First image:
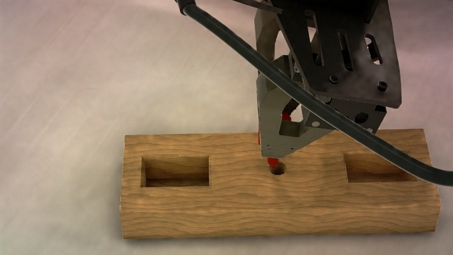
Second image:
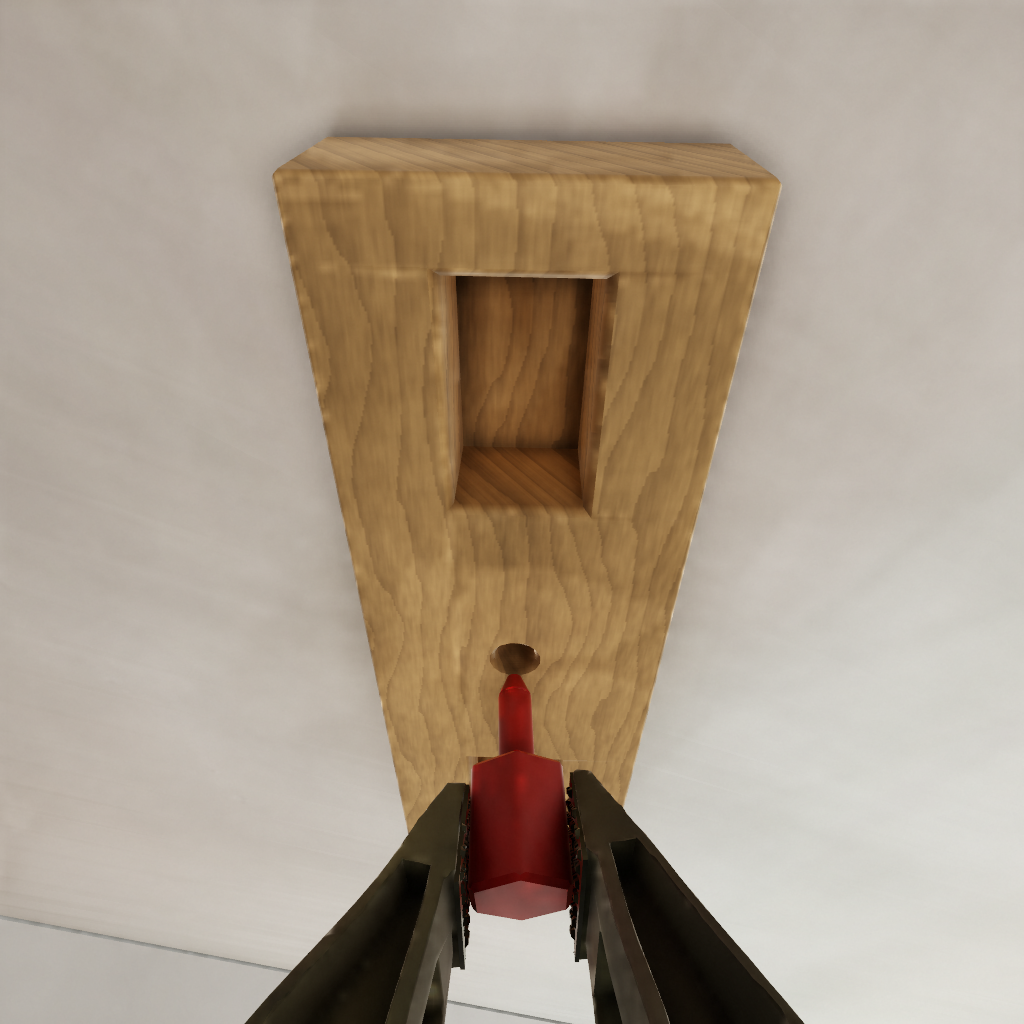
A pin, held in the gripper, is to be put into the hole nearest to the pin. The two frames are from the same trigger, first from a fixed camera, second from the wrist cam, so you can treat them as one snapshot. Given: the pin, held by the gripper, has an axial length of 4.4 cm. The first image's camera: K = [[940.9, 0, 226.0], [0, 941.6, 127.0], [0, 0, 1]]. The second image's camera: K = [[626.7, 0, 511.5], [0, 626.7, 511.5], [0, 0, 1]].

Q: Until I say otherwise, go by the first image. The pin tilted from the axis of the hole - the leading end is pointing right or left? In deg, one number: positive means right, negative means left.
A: 0
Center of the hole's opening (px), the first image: x=277, y=168
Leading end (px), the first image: x=272, y=165
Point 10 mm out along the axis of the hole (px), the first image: x=278, y=157
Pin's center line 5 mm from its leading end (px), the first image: x=273, y=160
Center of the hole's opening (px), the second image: x=514, y=659
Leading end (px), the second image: x=514, y=677
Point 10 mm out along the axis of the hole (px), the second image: x=513, y=699
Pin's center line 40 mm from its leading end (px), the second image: x=520, y=875
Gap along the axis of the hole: 2.4 mm
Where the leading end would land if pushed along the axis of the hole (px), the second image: x=514, y=668
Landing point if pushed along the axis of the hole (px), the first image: x=272, y=168
